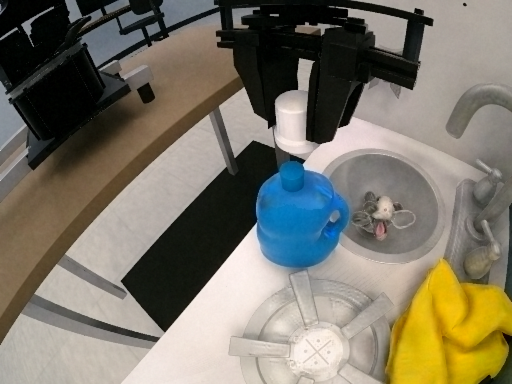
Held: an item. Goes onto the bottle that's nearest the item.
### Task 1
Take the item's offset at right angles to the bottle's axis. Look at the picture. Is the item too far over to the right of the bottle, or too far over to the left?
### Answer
right
